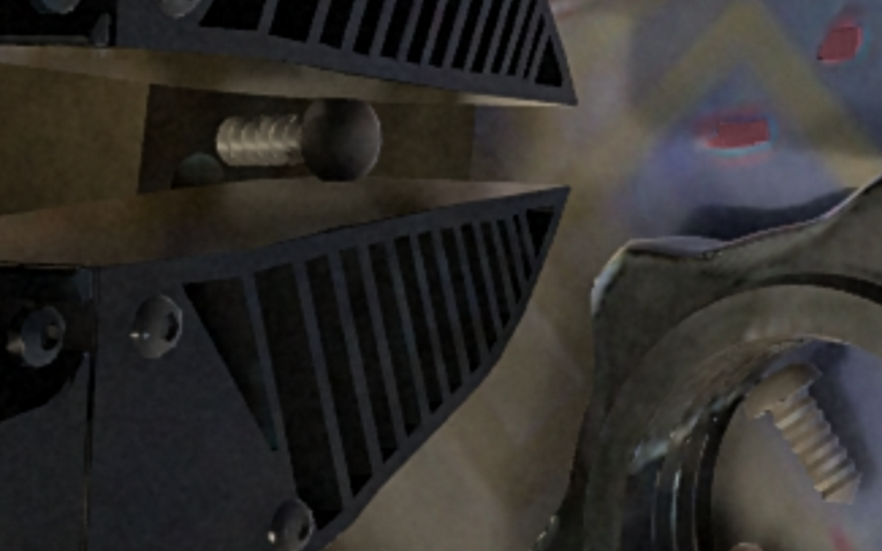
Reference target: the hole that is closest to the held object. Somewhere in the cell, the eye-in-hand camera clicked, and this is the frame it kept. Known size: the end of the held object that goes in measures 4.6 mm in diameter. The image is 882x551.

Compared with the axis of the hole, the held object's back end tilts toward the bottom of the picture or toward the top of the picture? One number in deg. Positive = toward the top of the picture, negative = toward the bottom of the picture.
+1
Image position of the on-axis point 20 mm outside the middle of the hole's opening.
(370, 189)
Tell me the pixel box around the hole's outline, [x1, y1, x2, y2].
[170, 154, 226, 221]
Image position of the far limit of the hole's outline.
(226, 187)
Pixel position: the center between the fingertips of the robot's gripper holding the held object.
(428, 141)
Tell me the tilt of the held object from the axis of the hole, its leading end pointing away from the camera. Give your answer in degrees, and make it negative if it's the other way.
0
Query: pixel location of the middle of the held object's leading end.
(219, 141)
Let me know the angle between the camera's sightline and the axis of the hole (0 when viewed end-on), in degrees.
43°
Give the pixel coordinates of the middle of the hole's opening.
(199, 187)
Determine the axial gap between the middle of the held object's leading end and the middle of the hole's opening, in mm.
2.4 mm
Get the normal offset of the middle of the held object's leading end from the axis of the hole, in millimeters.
4.2 mm
